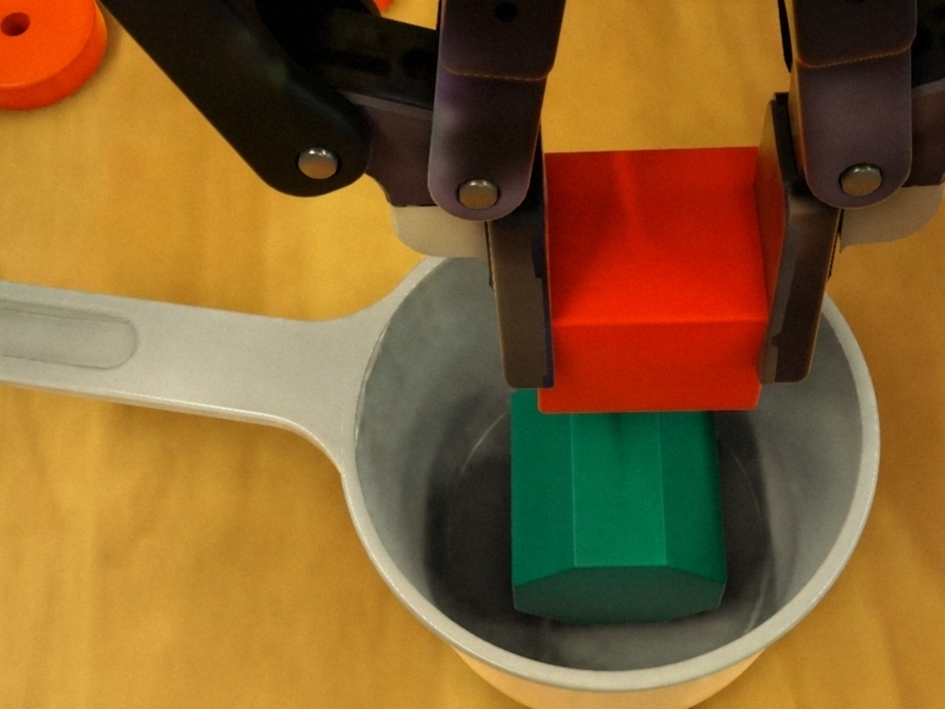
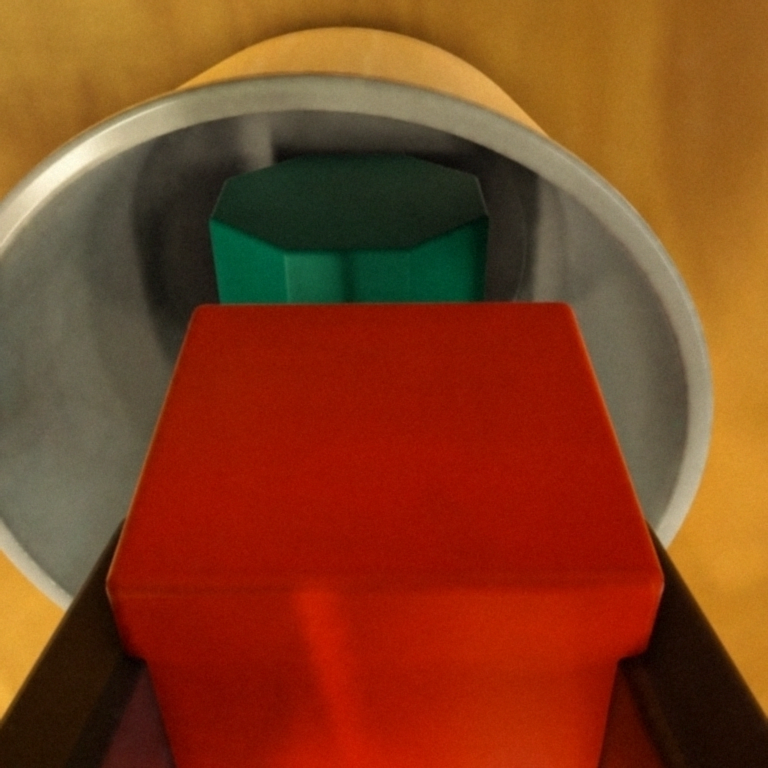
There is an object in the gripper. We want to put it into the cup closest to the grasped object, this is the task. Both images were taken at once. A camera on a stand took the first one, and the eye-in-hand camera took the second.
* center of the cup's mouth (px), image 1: (604, 419)
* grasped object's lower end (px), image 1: (643, 332)
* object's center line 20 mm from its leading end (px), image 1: (648, 272)
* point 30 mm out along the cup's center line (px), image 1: (603, 337)
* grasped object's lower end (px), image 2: (383, 423)
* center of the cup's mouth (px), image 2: (326, 470)
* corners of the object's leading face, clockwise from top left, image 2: (193, 298), (571, 296), (539, 525), (228, 527)
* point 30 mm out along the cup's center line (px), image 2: (301, 699)
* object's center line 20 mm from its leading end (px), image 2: (384, 574)
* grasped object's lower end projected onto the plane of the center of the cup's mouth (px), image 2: (384, 383)
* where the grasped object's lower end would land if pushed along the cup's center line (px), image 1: (642, 351)
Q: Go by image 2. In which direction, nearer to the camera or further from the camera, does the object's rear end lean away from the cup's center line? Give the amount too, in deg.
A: 0°
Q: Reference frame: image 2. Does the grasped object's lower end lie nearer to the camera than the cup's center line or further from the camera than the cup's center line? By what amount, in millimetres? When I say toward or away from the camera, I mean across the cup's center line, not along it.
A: 12.4 mm nearer
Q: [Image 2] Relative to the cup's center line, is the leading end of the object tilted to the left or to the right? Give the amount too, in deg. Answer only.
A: 1° left
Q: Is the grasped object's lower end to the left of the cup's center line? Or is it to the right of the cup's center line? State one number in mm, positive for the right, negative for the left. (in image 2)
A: +5.7
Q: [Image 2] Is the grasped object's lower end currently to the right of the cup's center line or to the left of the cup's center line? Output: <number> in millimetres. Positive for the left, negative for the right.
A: -5.7
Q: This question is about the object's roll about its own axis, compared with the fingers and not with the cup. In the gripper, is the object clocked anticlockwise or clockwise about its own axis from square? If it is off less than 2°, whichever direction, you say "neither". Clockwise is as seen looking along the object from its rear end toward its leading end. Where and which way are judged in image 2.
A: neither
